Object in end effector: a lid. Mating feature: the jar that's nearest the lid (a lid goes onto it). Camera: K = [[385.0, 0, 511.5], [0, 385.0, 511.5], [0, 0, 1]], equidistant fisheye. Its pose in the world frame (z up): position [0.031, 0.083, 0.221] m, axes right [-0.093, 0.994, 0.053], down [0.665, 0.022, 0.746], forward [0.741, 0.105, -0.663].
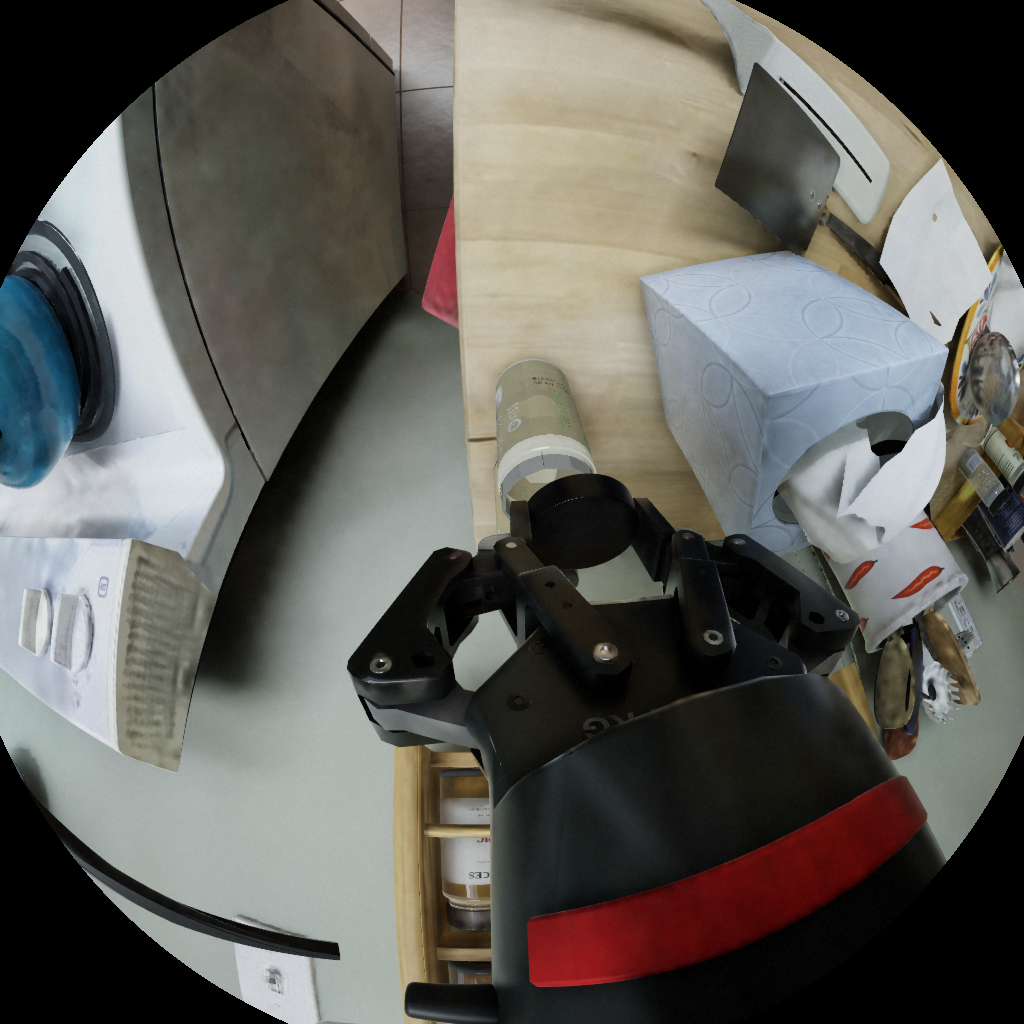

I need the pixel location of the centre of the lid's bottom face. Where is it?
(578, 514)

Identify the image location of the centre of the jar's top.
(551, 502)

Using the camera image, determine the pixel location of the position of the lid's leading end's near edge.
(571, 473)

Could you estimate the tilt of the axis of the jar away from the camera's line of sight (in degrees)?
48°

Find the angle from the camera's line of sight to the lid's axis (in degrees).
49°

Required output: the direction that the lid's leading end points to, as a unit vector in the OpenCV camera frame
[-0.06, -0.73, 0.68]

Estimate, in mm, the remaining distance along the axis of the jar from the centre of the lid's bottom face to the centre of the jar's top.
5.8 mm

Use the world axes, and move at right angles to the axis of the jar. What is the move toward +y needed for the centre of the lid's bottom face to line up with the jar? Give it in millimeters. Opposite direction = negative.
-12.1

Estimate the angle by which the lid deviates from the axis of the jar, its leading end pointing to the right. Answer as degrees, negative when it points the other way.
-1

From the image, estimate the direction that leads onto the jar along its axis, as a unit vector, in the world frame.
[0.00, 0.00, -1.00]

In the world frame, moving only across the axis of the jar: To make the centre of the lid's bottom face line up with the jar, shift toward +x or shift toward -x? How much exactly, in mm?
-x, 1.3 mm

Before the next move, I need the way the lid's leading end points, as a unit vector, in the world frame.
[0.02, 0.00, -1.00]

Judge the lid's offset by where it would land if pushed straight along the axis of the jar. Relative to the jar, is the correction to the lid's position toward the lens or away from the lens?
Toward the lens

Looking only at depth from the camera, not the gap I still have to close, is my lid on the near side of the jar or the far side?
It's on the far side.

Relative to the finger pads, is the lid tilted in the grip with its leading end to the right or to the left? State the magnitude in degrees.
Left, 1°
